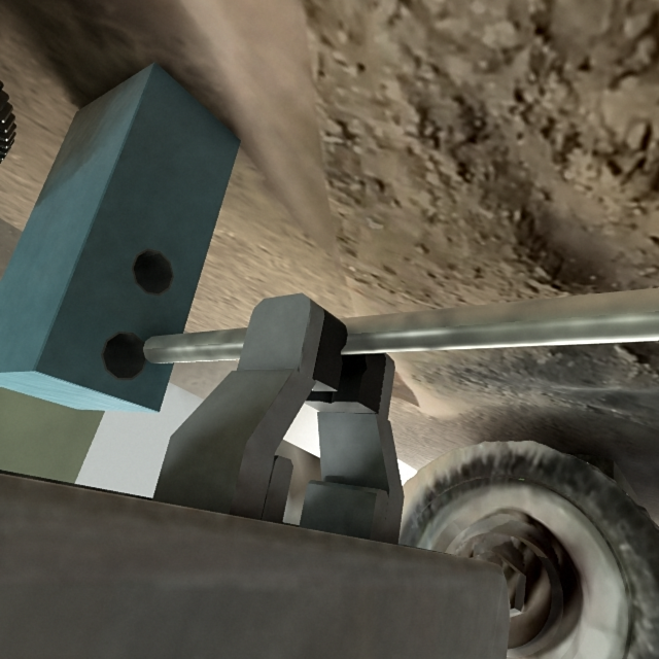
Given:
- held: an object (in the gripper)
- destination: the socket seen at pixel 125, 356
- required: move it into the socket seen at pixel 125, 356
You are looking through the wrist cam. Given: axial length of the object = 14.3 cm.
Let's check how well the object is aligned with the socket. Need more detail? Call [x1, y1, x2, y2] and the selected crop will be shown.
[60, 290, 220, 450]
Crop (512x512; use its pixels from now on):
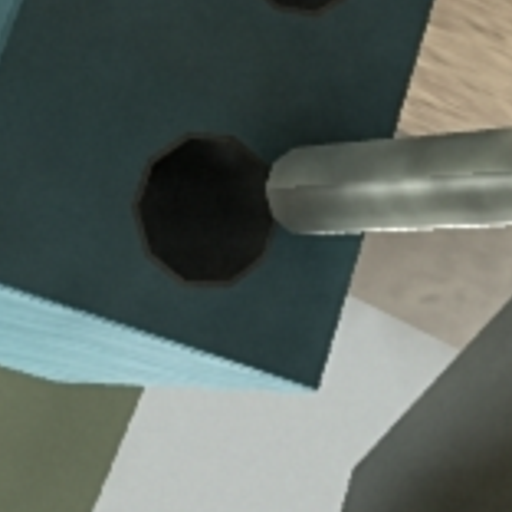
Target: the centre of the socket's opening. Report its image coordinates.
[209, 210]
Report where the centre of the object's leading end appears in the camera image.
[304, 191]
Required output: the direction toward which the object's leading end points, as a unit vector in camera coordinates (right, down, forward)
[-0.81, 0.07, 0.59]
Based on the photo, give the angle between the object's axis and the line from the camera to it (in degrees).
35
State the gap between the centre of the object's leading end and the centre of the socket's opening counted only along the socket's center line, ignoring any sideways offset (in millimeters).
1
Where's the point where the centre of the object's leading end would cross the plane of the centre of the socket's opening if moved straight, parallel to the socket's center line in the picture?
[300, 191]
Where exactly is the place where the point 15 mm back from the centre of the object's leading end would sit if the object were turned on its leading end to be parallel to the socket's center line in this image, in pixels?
[396, 184]
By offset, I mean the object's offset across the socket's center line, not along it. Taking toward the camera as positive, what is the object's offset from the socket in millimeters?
-10 mm
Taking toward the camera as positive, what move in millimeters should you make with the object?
10 mm
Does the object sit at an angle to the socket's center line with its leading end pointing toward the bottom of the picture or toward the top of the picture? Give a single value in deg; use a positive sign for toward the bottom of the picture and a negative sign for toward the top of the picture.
0
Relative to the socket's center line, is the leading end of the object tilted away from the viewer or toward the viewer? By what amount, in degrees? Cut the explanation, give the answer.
1° toward
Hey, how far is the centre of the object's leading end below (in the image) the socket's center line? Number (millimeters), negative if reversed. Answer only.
-1
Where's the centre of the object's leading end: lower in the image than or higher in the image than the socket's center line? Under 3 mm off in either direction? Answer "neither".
neither
